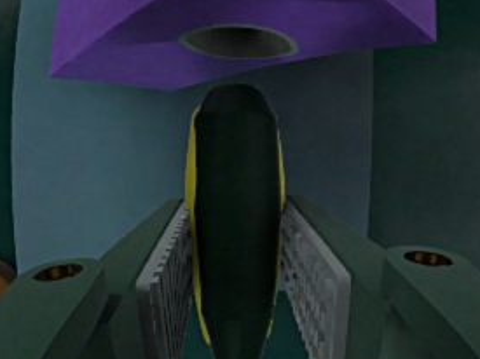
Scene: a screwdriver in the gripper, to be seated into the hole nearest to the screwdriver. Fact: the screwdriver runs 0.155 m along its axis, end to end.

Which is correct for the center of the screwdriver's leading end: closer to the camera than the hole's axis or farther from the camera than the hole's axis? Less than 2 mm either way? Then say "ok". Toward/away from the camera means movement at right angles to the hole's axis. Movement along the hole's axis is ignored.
ok
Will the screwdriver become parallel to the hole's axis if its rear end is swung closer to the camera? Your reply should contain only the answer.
no
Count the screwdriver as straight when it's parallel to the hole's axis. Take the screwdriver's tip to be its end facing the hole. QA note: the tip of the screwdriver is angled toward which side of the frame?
Left
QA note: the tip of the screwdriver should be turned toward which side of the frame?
Right
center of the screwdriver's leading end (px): (234, 85)
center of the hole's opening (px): (239, 43)
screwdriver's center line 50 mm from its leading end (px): (235, 264)
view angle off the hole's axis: 71°
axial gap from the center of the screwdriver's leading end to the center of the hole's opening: 12 mm
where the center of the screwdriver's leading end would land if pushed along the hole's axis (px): (237, 44)
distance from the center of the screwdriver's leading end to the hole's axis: 1 mm
